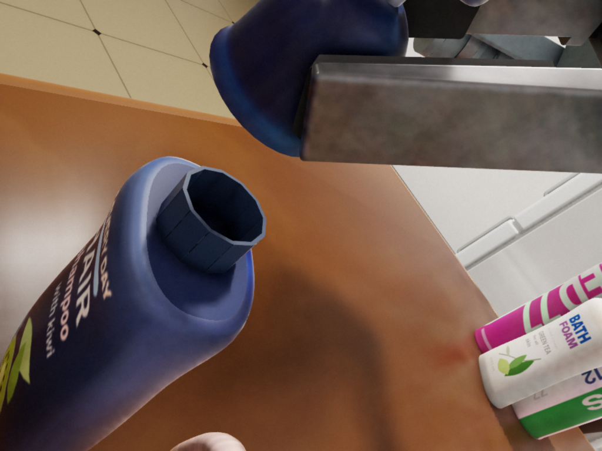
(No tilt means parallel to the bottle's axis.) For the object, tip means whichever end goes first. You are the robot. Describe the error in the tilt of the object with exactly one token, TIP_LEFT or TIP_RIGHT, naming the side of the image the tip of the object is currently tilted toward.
TIP_LEFT
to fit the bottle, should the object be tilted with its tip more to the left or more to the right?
right
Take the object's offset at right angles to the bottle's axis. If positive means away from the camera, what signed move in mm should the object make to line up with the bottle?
-2.5 mm
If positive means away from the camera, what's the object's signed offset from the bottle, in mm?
+2.5 mm
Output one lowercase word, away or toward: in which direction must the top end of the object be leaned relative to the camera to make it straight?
away
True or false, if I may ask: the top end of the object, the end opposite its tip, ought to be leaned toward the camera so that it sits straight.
False
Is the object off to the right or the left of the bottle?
It's off to the left.
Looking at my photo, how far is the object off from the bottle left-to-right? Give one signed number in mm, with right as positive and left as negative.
-12.0 mm
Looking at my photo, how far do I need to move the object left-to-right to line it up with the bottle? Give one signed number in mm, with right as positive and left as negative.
+12.0 mm
